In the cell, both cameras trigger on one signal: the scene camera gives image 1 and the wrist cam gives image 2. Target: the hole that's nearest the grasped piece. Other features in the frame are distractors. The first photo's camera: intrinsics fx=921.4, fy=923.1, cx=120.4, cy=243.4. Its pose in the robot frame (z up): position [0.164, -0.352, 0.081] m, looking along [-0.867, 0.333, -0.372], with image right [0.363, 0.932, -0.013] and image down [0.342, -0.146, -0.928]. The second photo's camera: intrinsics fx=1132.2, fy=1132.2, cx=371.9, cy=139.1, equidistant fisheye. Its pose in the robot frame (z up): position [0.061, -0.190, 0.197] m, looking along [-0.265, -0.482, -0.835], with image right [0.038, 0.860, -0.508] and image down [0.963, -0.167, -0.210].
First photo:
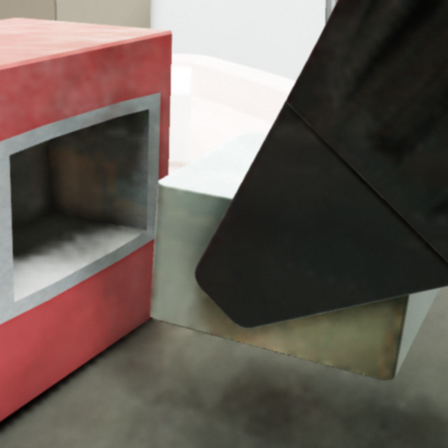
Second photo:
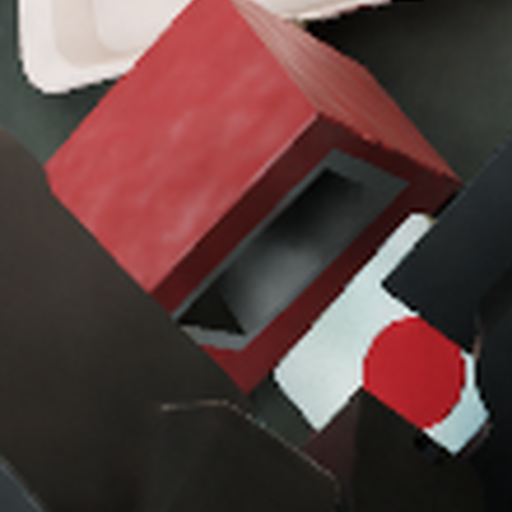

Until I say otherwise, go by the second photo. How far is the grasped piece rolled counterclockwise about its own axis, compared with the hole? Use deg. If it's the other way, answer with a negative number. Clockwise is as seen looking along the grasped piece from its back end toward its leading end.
0
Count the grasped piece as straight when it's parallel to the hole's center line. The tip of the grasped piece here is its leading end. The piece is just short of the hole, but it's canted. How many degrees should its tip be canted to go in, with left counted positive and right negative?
-5°
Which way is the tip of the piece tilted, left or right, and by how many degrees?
Left, 5 degrees
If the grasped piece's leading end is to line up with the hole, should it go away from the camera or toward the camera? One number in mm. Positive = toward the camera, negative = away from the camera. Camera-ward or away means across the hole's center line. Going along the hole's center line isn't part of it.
-0.5
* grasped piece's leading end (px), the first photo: (199, 216)
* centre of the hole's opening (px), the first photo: (87, 198)
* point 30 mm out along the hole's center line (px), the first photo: (253, 230)
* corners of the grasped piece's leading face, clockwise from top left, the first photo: (153, 182), (245, 129), (234, 242), (145, 317)
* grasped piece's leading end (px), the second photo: (371, 299)
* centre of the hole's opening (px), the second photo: (283, 258)
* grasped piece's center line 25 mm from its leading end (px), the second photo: (465, 401)
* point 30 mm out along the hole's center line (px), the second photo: (373, 386)
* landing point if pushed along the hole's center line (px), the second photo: (320, 230)
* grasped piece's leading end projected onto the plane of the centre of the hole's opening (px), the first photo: (113, 199)
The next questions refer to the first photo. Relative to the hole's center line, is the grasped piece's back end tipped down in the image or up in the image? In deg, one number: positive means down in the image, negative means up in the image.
1
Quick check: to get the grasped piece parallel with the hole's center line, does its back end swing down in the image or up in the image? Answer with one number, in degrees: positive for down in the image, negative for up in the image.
-1
